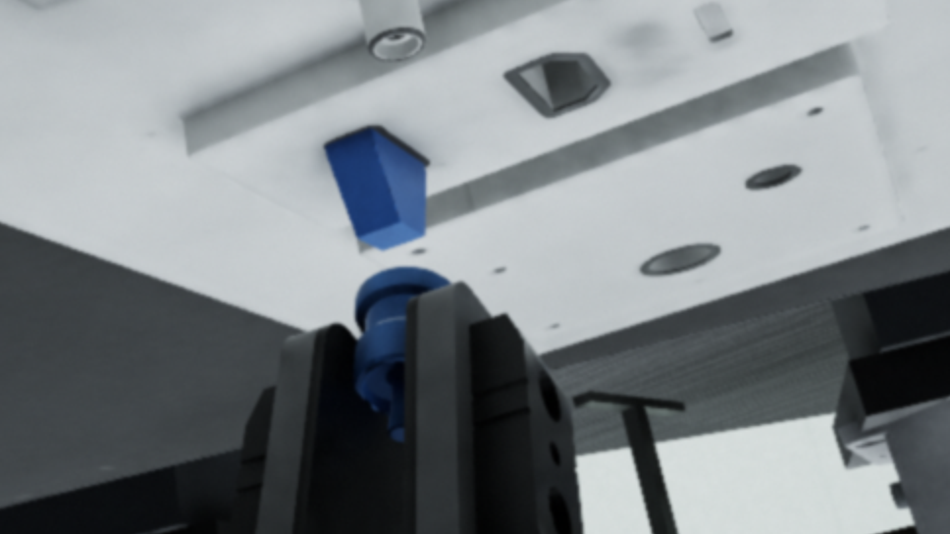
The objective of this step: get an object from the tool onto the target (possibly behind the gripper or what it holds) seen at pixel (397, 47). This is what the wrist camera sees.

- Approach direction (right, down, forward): [-0.20, -0.91, 0.37]
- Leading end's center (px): (408, 299)
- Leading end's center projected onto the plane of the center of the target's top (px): (365, 80)
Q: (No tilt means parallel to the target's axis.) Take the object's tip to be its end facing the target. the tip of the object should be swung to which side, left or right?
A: left
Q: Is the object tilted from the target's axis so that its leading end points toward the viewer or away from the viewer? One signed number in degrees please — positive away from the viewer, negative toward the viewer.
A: +24
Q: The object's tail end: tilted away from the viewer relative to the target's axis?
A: No
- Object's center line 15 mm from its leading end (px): (403, 388)
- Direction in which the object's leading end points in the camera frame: [0.01, -0.70, 0.71]
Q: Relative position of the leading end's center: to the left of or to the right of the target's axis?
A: Left
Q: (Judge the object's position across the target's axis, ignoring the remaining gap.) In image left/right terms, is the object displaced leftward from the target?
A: Yes
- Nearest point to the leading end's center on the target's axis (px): (444, 273)
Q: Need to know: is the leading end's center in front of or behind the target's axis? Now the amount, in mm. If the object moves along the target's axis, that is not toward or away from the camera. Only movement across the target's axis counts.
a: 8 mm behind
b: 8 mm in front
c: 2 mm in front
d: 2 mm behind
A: a
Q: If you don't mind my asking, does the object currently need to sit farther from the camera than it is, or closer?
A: closer
